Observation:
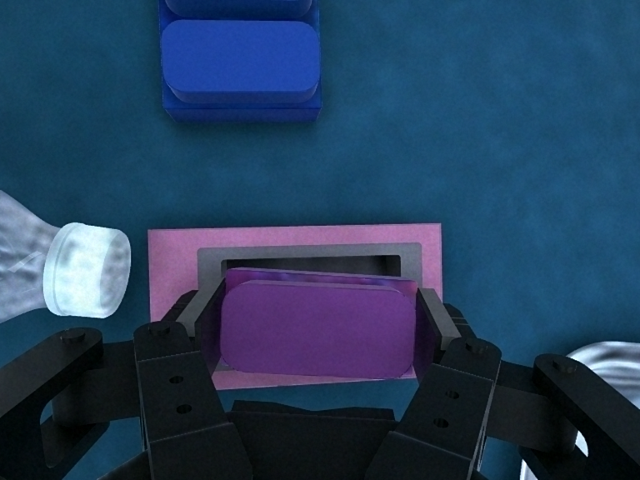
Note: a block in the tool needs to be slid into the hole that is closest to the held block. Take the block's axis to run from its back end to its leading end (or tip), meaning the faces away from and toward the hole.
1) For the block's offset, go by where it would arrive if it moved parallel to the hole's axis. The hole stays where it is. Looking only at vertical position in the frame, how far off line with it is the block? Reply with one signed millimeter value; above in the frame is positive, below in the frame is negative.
-2.4 mm
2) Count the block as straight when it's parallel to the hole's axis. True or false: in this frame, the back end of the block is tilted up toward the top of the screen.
True
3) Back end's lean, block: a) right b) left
b
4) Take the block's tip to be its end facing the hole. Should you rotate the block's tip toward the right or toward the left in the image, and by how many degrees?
Toward the left, 7°
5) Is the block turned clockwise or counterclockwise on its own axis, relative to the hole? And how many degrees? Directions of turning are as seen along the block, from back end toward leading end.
Clockwise, 5°
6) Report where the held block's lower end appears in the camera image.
(320, 314)
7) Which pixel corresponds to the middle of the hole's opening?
(313, 305)
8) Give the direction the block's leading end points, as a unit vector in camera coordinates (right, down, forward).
[0.00, 0.02, 1.00]
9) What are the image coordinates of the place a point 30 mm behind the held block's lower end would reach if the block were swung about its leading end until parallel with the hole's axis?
(331, 332)
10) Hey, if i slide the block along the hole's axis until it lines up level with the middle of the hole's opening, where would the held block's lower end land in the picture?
(318, 311)
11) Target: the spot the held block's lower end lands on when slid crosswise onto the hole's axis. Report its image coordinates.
(315, 307)
